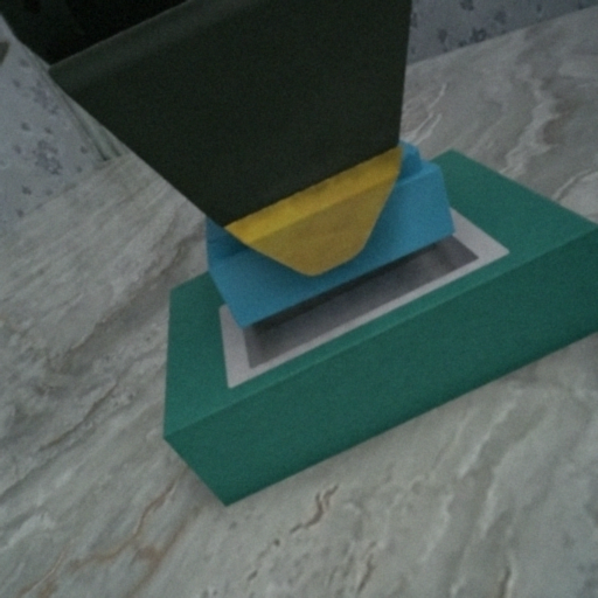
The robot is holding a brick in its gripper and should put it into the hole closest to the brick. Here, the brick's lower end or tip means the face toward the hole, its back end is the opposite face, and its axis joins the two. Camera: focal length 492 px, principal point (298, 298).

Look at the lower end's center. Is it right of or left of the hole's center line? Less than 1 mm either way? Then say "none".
none

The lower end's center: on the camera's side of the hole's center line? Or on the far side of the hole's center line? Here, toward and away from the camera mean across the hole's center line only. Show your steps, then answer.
Lower end at (333, 259), hole at (345, 283)
Gap along the axis ≈ 5.7 mm
Pushed straight in, it lands at (339, 274)
Its miss has a component of 10.8 px away from the camera
Scale that way ≈ 1.8 px/mm
Offset = 10.8 / 1.8 = 6.0 mm
Answer: Far side

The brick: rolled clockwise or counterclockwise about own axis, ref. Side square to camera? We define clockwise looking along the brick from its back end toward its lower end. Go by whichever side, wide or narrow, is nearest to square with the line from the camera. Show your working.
Across its lower end, its midline runs from (234, 303) to (431, 215)
Square to the camera, that would run from (234, 298) to (435, 218)
So it's rolled about 6° counterclockwise
Answer: Counterclockwise

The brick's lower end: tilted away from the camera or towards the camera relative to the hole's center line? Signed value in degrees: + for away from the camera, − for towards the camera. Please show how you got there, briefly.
Lower end at (333, 259)
10 mm back along its center line: (321, 229)
If it were straight, that would be at (320, 231)
The difference has a component of 1.0 px away from the camera
At about 1.56 px/mm, that's 1.0 / 1.56 = 0.6 mm
Its back end leans asin(0.6 / 10) = 3° that way, so its lower end points towards the camera
Answer: -3

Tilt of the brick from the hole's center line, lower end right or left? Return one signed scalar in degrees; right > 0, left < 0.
-3

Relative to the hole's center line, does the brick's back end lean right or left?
Right

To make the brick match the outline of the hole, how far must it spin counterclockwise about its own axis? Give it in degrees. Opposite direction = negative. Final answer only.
-1

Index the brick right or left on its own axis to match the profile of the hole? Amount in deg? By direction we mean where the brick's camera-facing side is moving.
Left, 1°
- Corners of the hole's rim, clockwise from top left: (237, 303), (424, 211), (480, 258), (249, 369)
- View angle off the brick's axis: 64°
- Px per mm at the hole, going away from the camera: 1.9
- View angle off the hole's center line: 57°
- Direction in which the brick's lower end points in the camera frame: [0.36, 0.80, 0.48]
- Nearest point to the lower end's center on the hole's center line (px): (338, 268)
